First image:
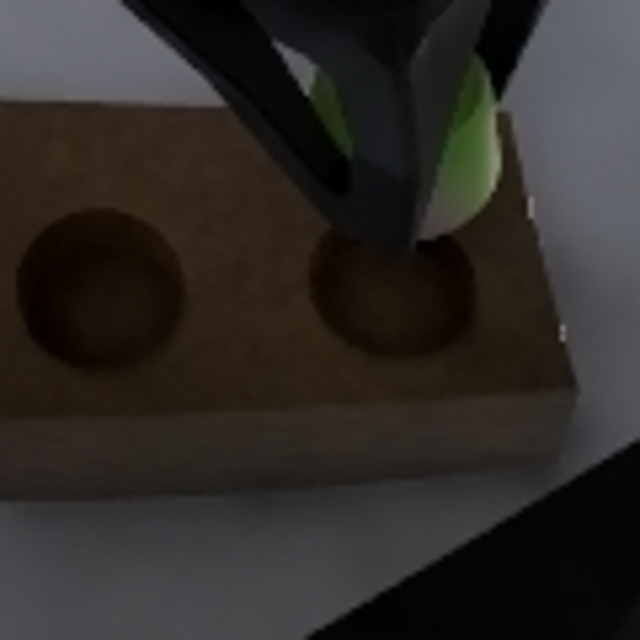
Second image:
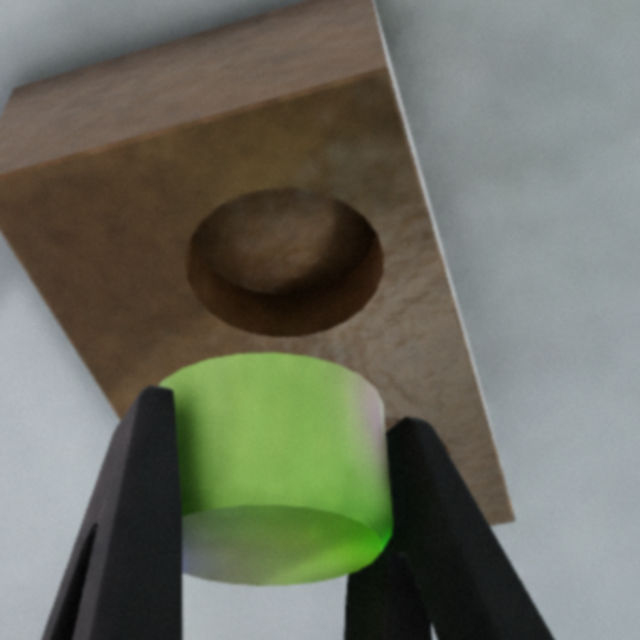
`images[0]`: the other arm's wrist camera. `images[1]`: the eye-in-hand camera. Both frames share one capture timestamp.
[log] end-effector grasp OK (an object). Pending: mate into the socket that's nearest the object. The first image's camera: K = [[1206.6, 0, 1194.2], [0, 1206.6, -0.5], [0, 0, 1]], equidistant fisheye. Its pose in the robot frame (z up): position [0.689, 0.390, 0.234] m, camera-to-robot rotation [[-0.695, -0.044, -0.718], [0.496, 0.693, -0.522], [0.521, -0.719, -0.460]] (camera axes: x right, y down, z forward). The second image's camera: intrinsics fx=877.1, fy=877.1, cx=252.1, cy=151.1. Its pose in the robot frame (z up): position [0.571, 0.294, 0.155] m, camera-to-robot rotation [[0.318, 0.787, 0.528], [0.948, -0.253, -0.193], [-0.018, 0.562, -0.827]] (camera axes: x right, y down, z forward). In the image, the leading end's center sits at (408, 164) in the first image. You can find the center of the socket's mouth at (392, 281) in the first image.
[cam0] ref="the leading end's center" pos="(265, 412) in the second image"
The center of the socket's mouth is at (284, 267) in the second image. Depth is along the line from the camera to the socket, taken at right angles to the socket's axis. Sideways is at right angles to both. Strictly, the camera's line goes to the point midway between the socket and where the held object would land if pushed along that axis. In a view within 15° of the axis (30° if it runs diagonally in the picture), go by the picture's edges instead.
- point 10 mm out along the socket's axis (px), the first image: (396, 247)
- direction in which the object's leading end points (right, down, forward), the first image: [-0.33, 0.75, 0.57]
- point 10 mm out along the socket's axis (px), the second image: (285, 312)
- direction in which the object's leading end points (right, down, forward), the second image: [0.01, -0.73, 0.68]
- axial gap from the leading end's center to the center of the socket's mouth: 28.1 mm
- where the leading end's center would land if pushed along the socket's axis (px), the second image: (266, 266)
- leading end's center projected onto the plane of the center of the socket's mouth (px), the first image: (395, 268)
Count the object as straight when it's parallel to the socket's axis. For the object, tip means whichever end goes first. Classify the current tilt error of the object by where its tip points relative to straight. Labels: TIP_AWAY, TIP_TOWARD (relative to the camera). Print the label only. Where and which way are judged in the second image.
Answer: TIP_TOWARD
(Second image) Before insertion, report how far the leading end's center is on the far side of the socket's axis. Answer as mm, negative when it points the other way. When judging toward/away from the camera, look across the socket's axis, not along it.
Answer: -0.1
